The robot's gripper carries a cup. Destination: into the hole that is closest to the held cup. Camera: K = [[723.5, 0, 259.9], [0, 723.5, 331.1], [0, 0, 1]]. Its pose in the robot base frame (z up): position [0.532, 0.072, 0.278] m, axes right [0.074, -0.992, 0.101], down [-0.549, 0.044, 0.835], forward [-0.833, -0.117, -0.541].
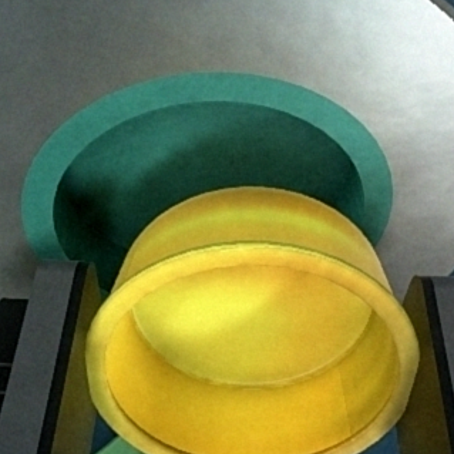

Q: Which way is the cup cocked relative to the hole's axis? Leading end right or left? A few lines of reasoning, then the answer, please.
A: Leading end at (252, 296)
10 mm back along its center line: (251, 339)
If it were straight, that would be at (258, 349)
The difference has a component of 5.6 px left
At about 6.64 px/mm, that's 5.6 / 6.64 = 0.8 mm
Its tail end leans asin(0.8 / 10) = 5° that way, so its leading end points right
Final answer: right

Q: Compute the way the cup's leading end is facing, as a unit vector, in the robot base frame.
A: [-0.23, -0.11, -0.97]

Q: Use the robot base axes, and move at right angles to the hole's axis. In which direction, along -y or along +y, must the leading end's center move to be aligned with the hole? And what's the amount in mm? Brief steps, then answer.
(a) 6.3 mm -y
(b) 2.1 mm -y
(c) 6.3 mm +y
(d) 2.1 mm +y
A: Move right ≈ -5.1 mm, along [0.11, -0.99, 0.00]
Move farther from the camera ≈ -11.5 mm, along [-0.99, -0.11, 0.00]
y: -5.1 × -0.99 + -11.5 × -0.11 = 6.3 mm
Final answer: c

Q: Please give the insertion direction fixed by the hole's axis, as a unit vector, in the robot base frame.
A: [0.00, 0.00, -1.00]

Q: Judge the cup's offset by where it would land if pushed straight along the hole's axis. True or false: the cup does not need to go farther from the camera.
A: True

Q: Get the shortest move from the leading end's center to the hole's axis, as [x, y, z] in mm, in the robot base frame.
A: [10.9, 6.2, 0.0]

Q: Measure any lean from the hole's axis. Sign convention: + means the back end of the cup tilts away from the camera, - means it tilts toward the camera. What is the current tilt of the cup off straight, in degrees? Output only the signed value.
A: -14

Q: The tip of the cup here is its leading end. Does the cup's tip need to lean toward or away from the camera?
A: It needs to lean toward the camera.

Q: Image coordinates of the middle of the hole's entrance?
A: (211, 225)

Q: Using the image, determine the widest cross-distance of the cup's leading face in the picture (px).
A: 263

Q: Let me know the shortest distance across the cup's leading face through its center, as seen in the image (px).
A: 201

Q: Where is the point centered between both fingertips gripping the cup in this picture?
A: (251, 330)

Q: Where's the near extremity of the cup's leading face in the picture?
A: (245, 182)

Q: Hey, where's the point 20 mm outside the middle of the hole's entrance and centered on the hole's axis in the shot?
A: (221, 337)

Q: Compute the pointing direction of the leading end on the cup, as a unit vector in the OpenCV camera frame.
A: [-0.01, -0.68, 0.73]

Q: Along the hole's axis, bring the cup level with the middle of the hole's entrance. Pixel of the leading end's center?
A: (248, 269)
